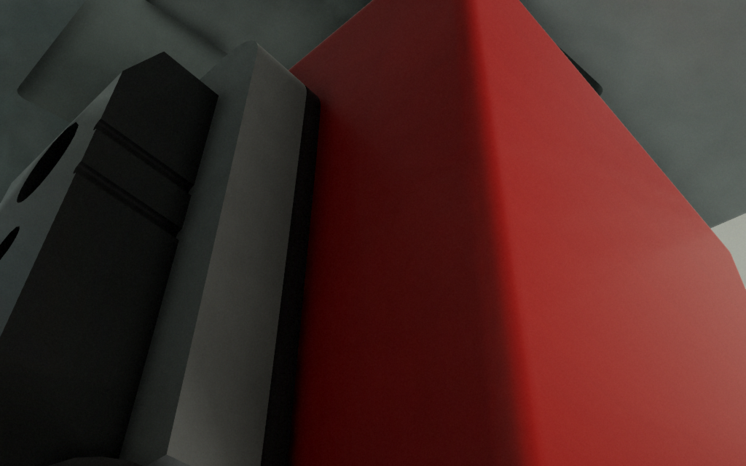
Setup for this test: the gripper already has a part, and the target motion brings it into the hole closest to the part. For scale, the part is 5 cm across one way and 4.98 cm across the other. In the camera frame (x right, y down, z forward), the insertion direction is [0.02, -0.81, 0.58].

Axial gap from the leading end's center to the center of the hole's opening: 20.1 mm
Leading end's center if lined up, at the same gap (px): (293, 221)
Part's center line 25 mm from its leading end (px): (424, 434)
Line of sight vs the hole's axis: 44 degrees
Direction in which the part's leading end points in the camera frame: [0.03, -0.71, 0.70]

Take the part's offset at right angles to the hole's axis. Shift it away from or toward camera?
Toward
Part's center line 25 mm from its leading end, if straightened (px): (424, 452)
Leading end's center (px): (420, 233)

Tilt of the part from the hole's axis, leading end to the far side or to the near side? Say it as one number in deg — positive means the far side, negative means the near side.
9

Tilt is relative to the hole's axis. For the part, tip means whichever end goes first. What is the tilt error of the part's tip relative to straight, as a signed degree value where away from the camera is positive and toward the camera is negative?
+9°
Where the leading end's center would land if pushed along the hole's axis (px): (417, 105)

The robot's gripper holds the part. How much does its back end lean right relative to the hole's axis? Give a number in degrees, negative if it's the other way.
-1

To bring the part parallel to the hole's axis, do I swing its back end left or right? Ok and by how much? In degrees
Right, 1 degree

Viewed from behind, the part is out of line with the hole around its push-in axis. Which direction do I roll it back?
Counterclockwise

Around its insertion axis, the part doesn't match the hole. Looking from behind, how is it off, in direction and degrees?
Clockwise by 4°
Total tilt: 9 degrees
